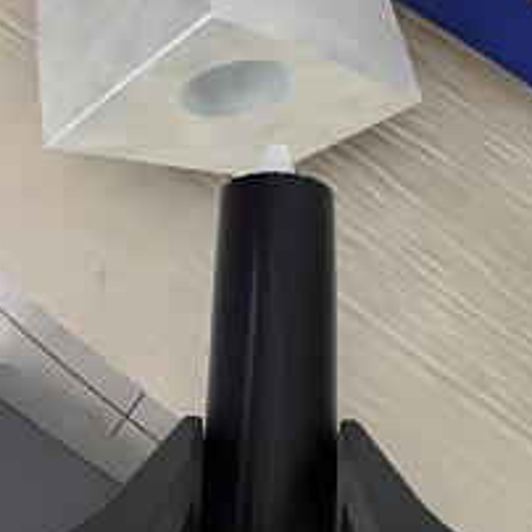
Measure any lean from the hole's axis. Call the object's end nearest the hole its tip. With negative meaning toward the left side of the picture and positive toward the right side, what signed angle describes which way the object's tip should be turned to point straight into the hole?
-12°

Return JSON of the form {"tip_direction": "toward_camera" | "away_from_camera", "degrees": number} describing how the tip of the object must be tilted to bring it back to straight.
{"tip_direction": "toward_camera", "degrees": 11}

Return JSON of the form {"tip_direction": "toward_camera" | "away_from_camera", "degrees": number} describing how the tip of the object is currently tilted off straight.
{"tip_direction": "away_from_camera", "degrees": 11}

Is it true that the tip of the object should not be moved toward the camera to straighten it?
No

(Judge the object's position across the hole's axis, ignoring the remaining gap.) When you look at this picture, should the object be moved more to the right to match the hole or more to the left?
left
